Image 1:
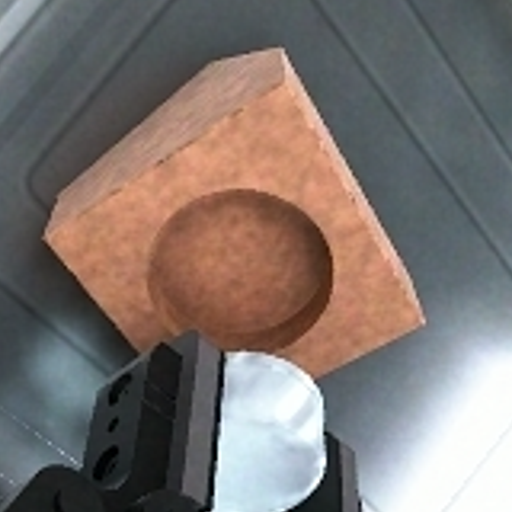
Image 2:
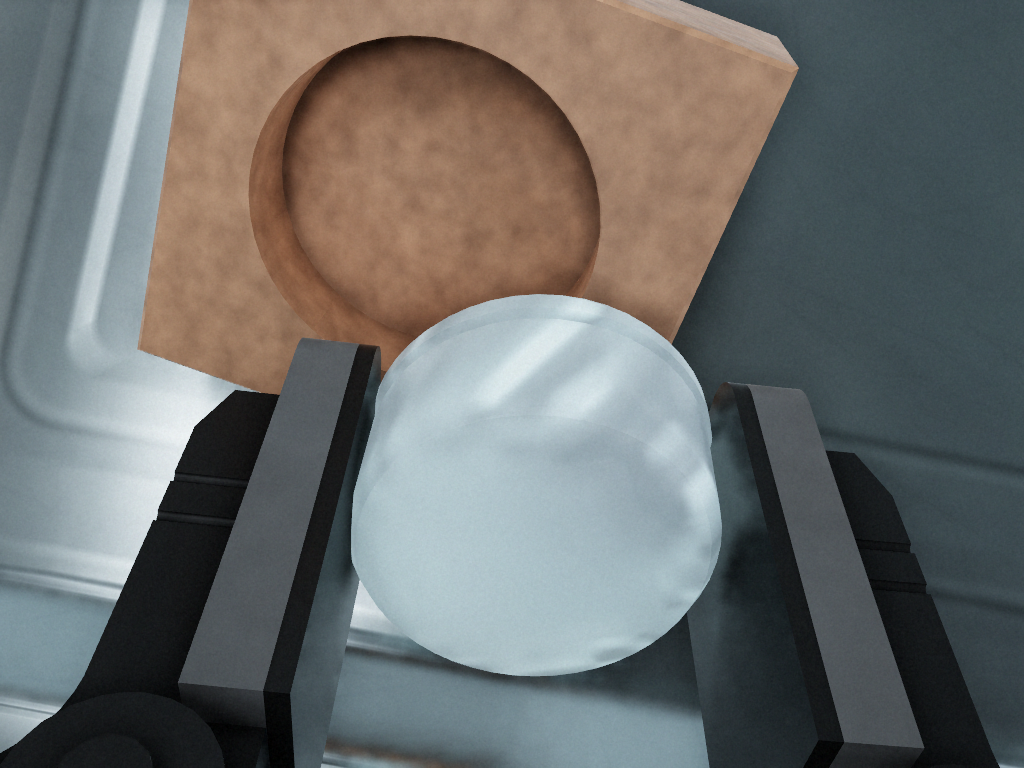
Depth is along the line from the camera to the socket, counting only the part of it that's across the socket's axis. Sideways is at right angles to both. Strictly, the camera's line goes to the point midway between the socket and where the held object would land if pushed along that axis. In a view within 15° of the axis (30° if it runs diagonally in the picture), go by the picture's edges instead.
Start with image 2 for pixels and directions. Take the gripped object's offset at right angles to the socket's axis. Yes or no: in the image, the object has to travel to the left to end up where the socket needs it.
Yes
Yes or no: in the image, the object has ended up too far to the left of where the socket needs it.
No
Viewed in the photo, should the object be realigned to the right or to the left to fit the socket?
Left
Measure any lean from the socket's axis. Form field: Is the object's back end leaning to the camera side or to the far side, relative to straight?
The back end leans 4° to the far side.
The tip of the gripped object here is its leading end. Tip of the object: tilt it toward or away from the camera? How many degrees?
Away, 4°
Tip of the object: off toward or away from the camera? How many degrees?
Toward, 4°
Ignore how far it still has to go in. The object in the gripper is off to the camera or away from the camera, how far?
Away from the camera, 10.3 mm.
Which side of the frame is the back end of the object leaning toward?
Right
